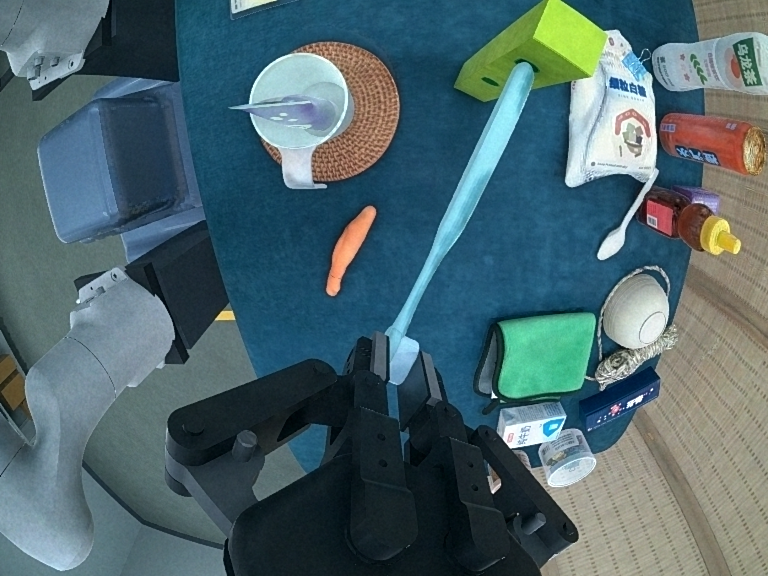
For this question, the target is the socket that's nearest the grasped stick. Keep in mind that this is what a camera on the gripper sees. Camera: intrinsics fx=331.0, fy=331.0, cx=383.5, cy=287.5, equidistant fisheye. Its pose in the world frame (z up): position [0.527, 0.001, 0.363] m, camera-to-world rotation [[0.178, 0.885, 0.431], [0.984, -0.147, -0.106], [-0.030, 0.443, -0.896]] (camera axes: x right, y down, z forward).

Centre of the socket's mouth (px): (526, 65)
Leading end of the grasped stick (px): (526, 66)
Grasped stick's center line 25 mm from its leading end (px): (513, 95)
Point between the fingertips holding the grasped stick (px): (393, 365)
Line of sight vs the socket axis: 70°
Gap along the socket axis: 3 mm
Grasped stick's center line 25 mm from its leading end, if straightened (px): (510, 101)
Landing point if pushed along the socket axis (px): (528, 61)
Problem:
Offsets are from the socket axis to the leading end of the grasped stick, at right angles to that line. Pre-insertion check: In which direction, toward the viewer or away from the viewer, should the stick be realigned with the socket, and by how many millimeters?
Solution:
Away from the viewer, 8 mm
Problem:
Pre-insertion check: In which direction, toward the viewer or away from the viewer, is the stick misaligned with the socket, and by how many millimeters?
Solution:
Toward the viewer, 8 mm
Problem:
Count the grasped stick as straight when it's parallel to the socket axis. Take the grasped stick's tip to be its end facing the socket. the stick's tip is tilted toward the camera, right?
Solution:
no
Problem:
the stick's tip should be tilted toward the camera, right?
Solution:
yes
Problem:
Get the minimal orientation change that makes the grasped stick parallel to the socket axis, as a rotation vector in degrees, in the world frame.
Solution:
[11, 18, 6]
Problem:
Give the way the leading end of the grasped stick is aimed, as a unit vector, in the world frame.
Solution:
[-0.73, 0.58, -0.36]
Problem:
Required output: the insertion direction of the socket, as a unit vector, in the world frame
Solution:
[-0.85, 0.53, 0.00]
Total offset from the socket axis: 8 mm
